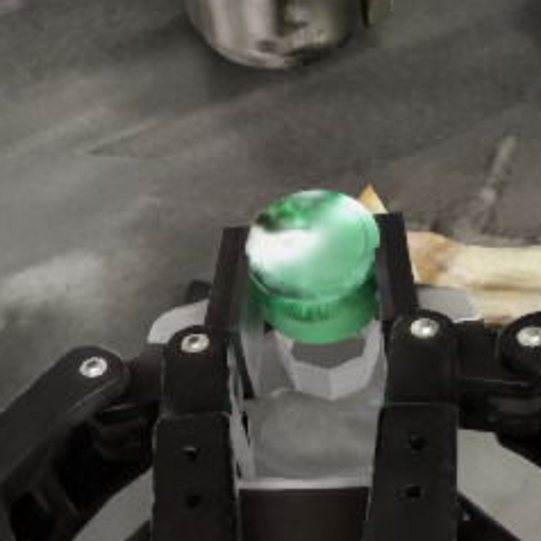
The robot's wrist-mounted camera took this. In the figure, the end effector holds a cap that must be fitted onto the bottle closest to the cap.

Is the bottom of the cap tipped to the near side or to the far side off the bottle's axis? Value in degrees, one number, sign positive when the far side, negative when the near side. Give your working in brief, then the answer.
If it were straight, the cap would be seen about 31° from end-on
It's seen about 32° from end-on
Its rear end leans 32 - 31 = 1° to the far side, so its bottom points to the near side
Final answer: -1
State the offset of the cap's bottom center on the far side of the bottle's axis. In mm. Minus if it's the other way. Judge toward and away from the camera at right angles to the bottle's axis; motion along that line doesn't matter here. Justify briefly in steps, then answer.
Bottom at (321, 288), bottle at (326, 329)
Gap along the axis ≈ 9.9 mm
Pushed straight on, it lands at (323, 308)
Its miss has a component of 20.9 px to the far side
Scale that way ≈ 3.49 px/mm
Offset = 20.9 / 3.49 = 6.0 mm
Final answer: +6.0
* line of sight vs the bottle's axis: 28°
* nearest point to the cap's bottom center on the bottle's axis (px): (324, 310)
